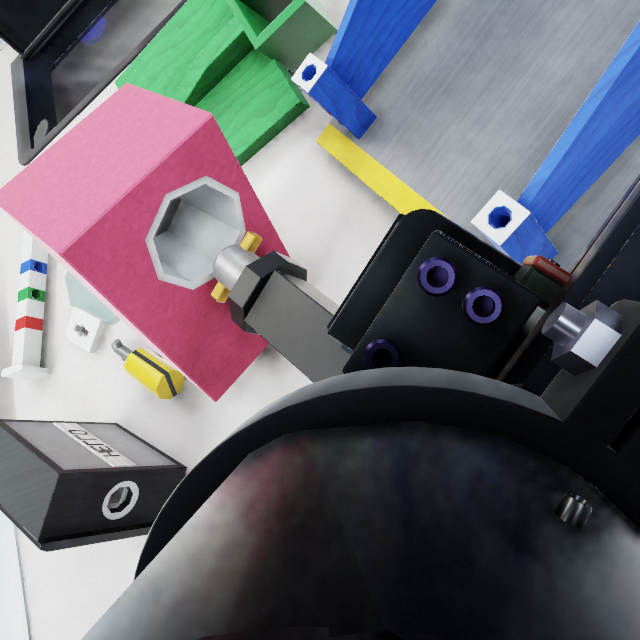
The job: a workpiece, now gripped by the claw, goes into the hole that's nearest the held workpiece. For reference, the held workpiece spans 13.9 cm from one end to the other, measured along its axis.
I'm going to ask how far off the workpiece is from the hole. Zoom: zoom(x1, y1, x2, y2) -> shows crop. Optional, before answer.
zoom(120, 80, 460, 420)
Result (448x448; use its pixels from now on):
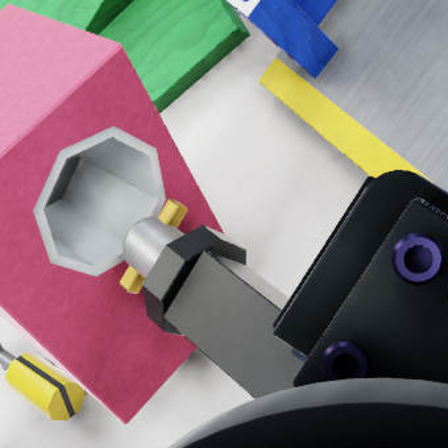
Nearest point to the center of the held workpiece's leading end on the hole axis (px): [108, 206]
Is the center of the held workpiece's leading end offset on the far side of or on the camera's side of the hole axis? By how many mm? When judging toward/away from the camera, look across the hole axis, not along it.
Far side, 16.3 mm
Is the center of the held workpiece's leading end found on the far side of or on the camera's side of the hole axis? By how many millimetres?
Far side, 16.3 mm
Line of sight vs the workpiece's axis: 49°
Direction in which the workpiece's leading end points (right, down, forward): [-0.68, -0.54, 0.49]
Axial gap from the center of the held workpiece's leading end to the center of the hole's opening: 1.8 mm
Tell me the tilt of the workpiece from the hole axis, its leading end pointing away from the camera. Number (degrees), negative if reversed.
-5
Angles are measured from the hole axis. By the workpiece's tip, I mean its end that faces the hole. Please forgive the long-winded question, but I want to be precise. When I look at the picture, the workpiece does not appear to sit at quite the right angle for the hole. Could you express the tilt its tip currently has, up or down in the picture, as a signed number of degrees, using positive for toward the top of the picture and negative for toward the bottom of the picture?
+7°
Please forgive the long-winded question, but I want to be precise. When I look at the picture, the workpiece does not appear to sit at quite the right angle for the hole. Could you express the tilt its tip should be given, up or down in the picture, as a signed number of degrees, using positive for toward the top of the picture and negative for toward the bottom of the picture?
-7°
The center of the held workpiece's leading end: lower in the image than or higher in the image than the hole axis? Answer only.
Lower
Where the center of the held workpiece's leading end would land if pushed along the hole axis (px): [139, 236]
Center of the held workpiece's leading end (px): [143, 238]
